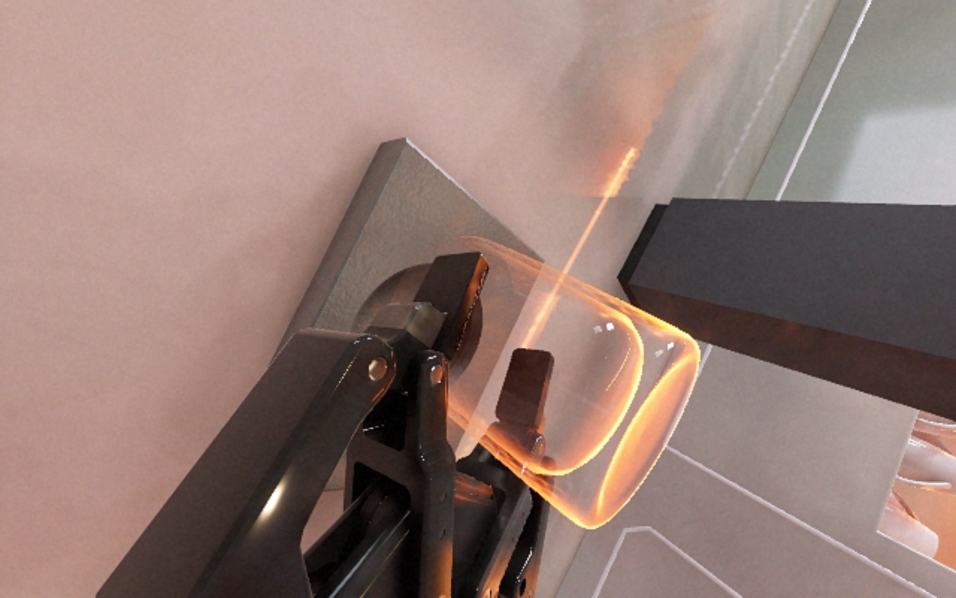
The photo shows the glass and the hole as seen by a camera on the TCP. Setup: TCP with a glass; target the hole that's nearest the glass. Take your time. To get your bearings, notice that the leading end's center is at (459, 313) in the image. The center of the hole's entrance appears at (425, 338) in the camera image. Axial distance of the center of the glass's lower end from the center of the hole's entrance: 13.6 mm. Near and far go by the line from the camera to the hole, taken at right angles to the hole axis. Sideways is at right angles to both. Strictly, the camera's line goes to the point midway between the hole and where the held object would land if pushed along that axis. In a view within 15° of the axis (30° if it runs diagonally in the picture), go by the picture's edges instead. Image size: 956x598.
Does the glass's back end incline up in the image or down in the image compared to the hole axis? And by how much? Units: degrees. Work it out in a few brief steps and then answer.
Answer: Leading end at (459, 313)
50 mm back along its center line: (534, 362)
If it were straight, that would be at (538, 353)
The difference has a component of 9.4 px down in the image
At about 2.61 px/mm, that's 9.4 / 2.61 = 3.6 mm
Its back end leans asin(3.6 / 50) = 4° that way, so its leading end points up in the image
Answer: down, 4 deg
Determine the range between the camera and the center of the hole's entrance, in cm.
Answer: 16.4 cm
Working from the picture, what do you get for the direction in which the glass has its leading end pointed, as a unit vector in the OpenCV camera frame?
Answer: [-0.62, -0.34, 0.71]
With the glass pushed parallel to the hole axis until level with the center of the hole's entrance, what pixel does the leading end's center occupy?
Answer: (444, 305)
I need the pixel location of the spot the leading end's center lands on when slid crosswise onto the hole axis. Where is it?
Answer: (439, 348)
